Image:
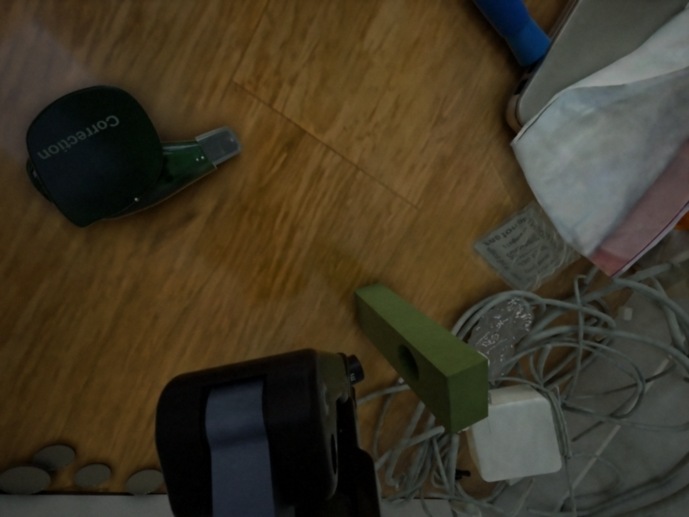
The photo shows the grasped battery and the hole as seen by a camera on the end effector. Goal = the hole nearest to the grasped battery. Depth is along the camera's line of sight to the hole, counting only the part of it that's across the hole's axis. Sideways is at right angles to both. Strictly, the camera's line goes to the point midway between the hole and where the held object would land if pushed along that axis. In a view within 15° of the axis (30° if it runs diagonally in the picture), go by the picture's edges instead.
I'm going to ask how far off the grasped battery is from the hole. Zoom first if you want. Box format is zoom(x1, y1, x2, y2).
zoom(330, 300, 460, 430)
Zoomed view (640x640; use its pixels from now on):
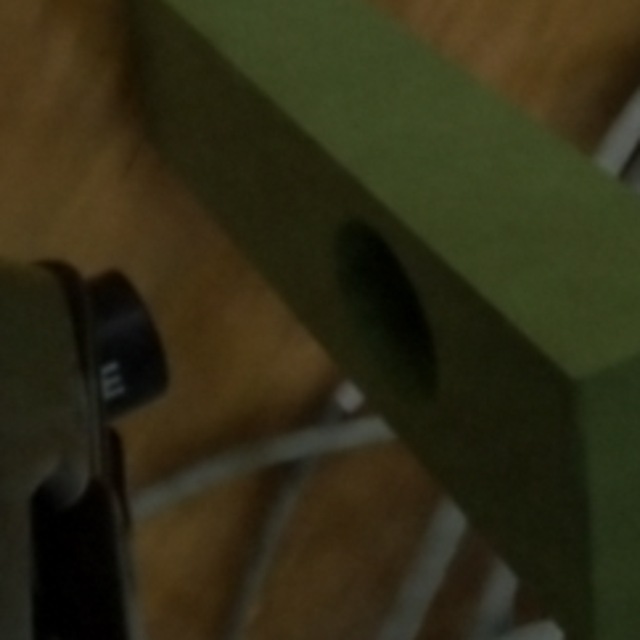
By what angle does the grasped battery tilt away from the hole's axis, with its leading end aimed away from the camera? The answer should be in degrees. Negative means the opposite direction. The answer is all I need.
2
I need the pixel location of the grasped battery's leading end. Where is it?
[140, 330]
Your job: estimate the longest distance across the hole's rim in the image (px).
205
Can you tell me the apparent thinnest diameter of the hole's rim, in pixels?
69
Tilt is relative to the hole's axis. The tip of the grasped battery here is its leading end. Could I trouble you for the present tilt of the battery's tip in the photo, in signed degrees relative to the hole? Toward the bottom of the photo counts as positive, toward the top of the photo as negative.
-3°
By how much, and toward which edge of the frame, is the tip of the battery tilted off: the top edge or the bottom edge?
3° toward the top edge
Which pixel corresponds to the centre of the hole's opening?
[383, 310]
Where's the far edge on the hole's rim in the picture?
[352, 321]
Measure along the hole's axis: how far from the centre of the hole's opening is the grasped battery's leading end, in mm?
23.5 mm
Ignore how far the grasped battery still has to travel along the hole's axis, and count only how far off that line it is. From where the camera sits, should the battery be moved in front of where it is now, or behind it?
in front
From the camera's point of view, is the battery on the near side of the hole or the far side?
The far side.
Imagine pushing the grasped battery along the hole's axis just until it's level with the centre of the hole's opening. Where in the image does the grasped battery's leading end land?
[332, 255]
